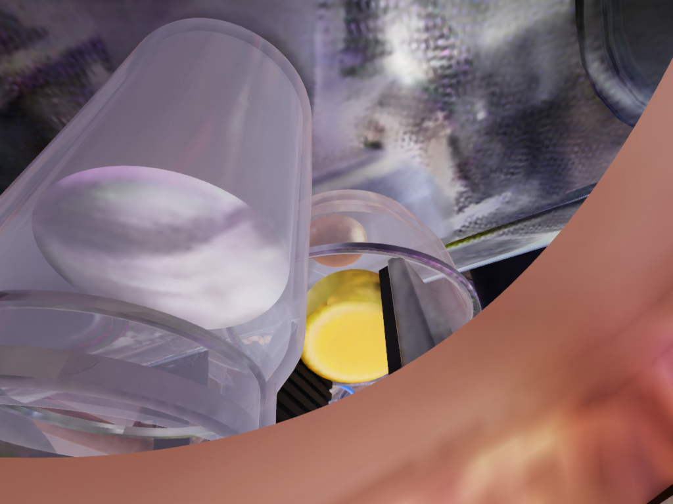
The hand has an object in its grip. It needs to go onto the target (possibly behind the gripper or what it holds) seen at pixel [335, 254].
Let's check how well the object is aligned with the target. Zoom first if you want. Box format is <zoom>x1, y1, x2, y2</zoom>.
<zoom>200, 130, 480, 410</zoom>
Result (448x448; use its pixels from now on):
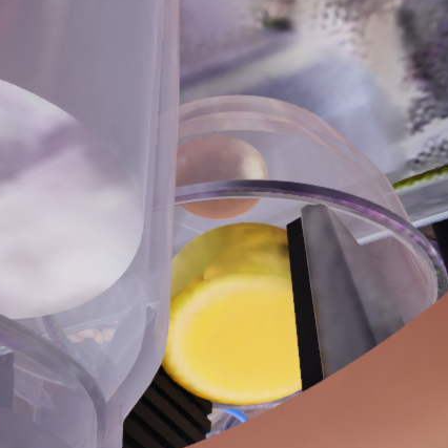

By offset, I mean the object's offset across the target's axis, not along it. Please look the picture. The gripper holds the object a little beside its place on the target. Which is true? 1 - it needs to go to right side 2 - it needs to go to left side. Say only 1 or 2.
2

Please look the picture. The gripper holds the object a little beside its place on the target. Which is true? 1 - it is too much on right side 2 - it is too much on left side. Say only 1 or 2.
1
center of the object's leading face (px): (244, 290)
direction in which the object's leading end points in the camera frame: [-0.01, -0.53, 0.85]
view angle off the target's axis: 47°
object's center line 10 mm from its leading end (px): (246, 328)
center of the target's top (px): (216, 198)

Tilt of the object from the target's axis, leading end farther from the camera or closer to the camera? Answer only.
farther

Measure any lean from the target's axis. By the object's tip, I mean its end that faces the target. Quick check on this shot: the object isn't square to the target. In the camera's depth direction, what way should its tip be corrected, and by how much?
Toward the camera, 15°
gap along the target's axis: 32.1 mm
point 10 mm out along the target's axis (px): (216, 231)
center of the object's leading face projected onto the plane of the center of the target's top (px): (239, 171)

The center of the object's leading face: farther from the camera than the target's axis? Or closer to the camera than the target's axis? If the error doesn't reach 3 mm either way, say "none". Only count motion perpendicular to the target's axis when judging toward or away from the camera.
closer

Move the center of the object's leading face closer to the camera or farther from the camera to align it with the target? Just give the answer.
farther
